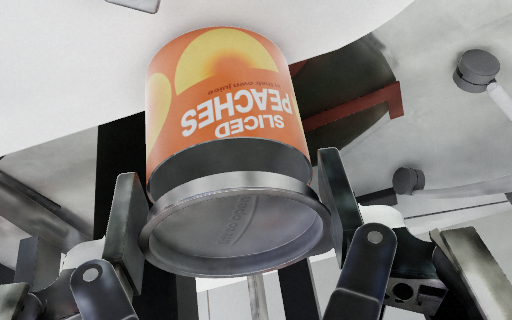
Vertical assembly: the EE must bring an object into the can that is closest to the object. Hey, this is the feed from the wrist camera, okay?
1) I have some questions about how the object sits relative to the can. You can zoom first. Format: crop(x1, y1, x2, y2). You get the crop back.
crop(60, 20, 360, 320)
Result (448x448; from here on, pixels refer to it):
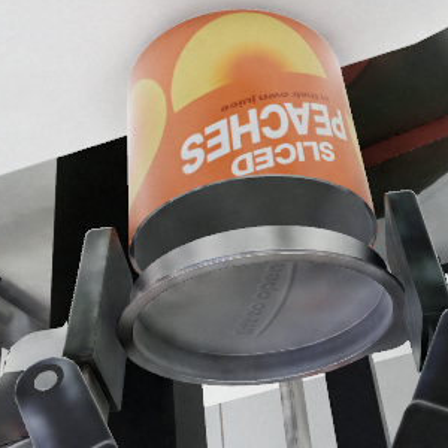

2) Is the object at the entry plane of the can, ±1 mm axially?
no
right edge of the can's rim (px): (373, 232)
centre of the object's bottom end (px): (261, 298)
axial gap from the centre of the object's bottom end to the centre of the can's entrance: 20 mm
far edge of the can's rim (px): (262, 300)
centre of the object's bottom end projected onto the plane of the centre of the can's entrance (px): (253, 228)
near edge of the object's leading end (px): (253, 227)
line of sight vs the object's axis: 62°
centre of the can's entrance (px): (255, 246)
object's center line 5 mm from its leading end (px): (263, 317)
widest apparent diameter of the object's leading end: 261 px
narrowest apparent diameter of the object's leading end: 125 px

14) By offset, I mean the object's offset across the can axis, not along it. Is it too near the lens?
Yes
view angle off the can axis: 59°
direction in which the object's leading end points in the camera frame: [-0.12, -0.81, 0.57]

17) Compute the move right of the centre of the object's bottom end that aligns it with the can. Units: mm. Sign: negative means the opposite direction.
0
